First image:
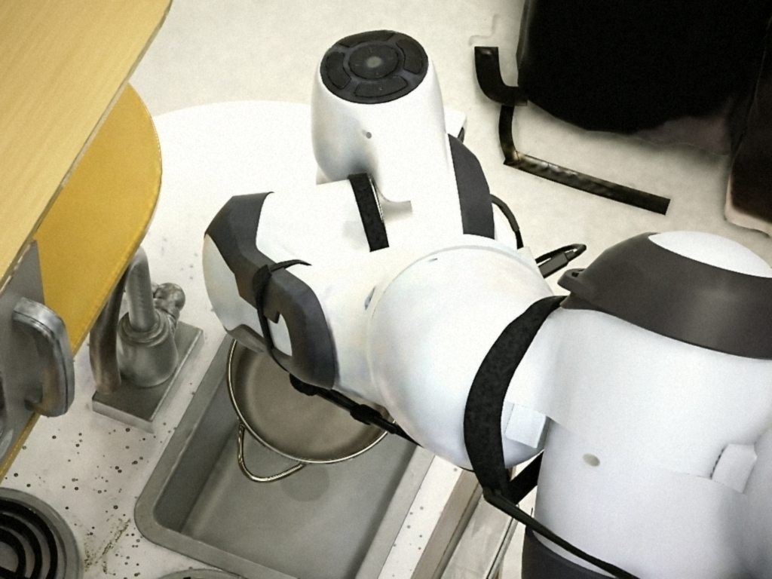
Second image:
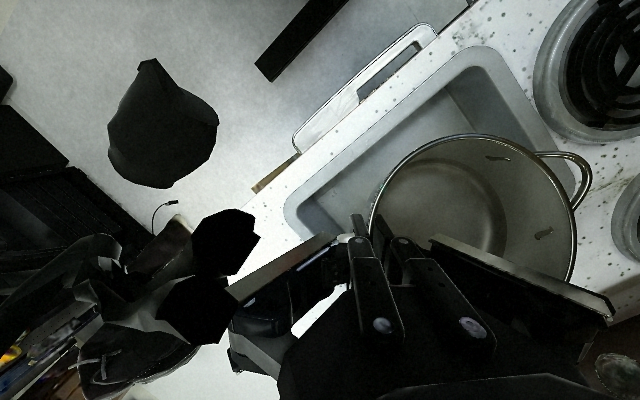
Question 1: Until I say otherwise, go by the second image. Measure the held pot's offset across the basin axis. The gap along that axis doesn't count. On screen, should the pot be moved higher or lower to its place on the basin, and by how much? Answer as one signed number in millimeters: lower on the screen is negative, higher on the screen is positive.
+5.3 mm

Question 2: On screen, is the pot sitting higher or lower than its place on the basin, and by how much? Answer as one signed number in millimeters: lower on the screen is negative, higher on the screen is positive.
-5.3 mm

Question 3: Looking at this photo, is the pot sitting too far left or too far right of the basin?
It's sitting too far left.

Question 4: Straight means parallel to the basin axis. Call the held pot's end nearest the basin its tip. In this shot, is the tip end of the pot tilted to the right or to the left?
It's tilted to the left.

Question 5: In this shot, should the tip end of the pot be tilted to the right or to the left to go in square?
It should be tilted to the right.

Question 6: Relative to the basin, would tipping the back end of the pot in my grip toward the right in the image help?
No

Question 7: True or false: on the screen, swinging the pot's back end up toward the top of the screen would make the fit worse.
True

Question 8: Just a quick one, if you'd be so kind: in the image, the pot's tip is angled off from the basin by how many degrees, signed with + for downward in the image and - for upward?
+19.2°

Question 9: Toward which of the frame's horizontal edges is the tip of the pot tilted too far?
Toward the bottom edge
